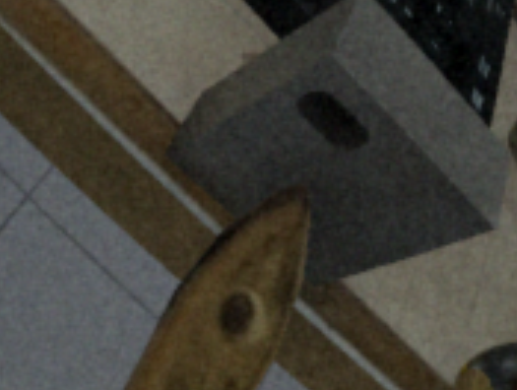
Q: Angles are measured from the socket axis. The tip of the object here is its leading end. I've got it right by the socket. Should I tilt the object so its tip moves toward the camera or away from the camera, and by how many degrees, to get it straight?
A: Tip away from the camera, 3°

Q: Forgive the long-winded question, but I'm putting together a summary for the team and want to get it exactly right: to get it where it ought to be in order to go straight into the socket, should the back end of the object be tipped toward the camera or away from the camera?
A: Toward

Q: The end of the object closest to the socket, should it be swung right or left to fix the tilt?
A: It should be swung left.

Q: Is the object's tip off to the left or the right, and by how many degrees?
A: The right, 3°

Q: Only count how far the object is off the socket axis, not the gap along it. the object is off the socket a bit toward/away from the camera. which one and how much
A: away, 10.2 mm
